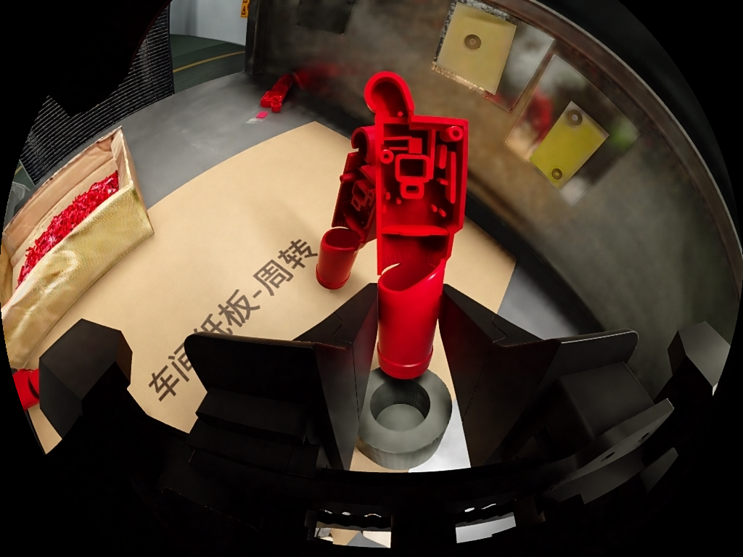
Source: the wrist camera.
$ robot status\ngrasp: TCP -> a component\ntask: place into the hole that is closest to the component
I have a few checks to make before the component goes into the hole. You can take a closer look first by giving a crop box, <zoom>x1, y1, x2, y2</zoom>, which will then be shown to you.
<zoom>210, 140, 600, 530</zoom>
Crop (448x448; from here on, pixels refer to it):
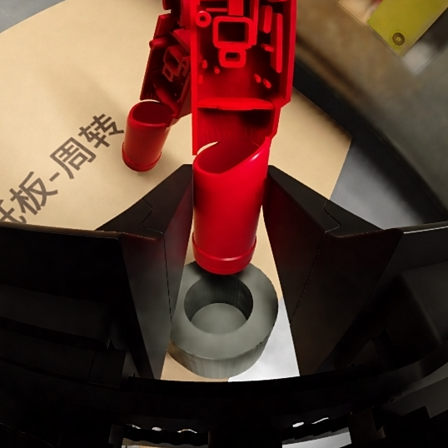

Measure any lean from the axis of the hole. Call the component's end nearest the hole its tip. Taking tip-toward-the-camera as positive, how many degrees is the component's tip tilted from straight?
6 degrees

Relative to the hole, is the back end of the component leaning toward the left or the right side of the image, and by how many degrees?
Toward the right side, 4 degrees

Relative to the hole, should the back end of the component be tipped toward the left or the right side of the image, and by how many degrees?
Toward the left side, 4 degrees

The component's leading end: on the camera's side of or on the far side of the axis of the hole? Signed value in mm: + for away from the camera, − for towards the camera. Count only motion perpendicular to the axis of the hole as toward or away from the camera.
19.3

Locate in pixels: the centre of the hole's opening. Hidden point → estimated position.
[218, 302]

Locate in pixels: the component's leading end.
[222, 252]

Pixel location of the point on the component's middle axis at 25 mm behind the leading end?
[226, 207]

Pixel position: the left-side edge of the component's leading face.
[192, 251]

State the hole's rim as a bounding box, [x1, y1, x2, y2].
[183, 274, 253, 334]

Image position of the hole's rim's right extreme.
[253, 301]

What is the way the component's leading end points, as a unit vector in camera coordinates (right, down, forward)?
[0.02, 0.87, 0.49]

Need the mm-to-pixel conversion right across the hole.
2.4

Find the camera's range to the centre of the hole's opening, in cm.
12.9 cm

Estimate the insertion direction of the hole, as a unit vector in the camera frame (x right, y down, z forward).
[0.09, 0.81, 0.57]

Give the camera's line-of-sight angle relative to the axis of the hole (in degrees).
27

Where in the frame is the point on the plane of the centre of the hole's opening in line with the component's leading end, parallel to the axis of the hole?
[222, 265]

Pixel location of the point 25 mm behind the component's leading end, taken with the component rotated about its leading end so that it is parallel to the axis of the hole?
[222, 212]
